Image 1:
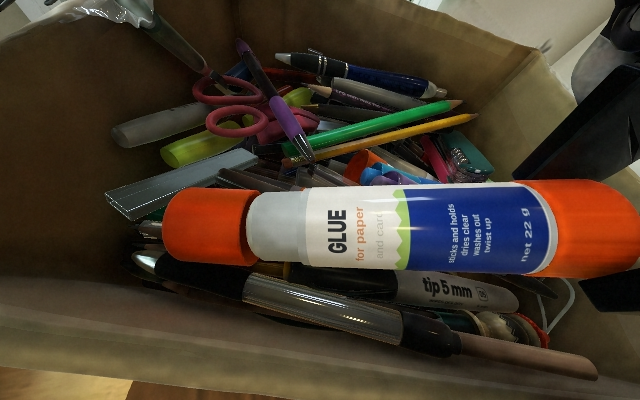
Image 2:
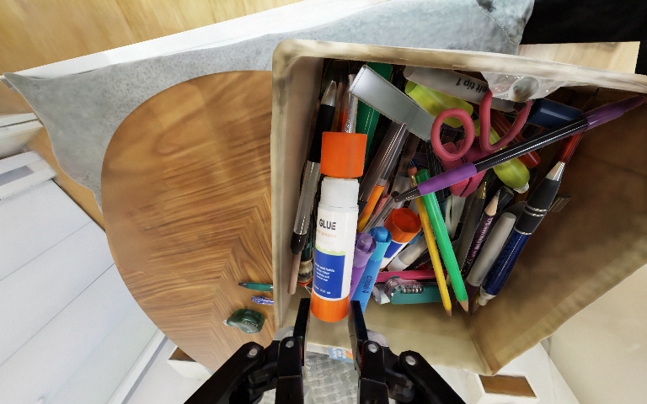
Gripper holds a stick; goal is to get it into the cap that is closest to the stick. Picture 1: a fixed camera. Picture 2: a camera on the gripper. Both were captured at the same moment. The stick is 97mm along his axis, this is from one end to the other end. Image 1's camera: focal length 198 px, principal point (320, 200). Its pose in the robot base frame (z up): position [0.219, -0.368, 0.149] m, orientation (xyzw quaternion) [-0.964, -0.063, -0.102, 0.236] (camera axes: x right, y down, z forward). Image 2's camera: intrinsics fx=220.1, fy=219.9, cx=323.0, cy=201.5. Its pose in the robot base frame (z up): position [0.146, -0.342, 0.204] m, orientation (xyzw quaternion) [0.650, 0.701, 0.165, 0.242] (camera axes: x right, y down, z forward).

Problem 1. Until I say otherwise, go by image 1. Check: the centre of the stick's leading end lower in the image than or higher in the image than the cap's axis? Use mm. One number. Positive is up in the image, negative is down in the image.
0.6
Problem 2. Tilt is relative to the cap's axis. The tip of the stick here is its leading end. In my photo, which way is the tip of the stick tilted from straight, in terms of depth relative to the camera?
Away from the camera
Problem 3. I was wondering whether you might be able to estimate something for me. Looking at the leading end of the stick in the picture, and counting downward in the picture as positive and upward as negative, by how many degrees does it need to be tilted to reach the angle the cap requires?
-3.0°
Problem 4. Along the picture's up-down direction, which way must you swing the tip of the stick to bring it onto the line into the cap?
Upward
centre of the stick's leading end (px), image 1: (260, 225)
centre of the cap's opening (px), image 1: (255, 227)
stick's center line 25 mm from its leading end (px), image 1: (328, 224)
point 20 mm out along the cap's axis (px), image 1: (309, 229)
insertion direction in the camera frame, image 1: [-1.00, -0.03, 0.07]
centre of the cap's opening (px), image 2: (341, 173)
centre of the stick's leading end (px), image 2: (340, 177)
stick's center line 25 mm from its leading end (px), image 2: (337, 215)
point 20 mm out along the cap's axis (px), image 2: (338, 202)
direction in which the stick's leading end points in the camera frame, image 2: [0.06, -0.98, -0.17]
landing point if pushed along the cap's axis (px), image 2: (341, 173)
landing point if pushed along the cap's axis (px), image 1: (254, 225)
